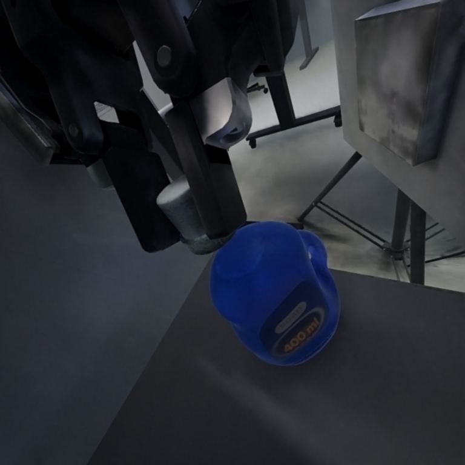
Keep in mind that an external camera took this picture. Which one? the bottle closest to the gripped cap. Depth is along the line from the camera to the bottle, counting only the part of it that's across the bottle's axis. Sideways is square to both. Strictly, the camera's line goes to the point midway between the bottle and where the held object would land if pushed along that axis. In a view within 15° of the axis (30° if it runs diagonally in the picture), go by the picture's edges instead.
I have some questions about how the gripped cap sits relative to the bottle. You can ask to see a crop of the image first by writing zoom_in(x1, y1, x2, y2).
zoom_in(140, 160, 280, 300)
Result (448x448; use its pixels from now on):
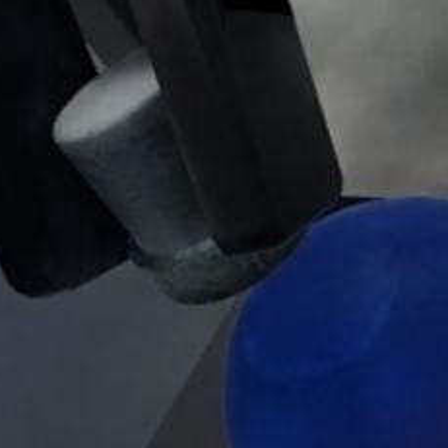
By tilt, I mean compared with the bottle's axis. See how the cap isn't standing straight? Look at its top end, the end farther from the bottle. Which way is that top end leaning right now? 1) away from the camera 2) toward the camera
1
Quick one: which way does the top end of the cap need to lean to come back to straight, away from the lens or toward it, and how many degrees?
Toward the lens, 3°
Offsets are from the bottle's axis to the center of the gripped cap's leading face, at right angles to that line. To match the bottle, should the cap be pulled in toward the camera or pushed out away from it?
Pulled in
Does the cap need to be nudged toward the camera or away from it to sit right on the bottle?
Toward it
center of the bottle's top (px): (324, 256)
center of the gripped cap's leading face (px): (235, 231)
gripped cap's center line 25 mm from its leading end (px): (119, 81)
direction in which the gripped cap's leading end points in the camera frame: [0.46, 0.67, 0.58]
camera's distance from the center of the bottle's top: 8.3 cm
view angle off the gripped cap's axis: 58°
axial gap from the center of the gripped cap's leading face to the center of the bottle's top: 8.6 mm
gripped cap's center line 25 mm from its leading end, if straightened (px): (117, 87)
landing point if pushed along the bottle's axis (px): (266, 269)
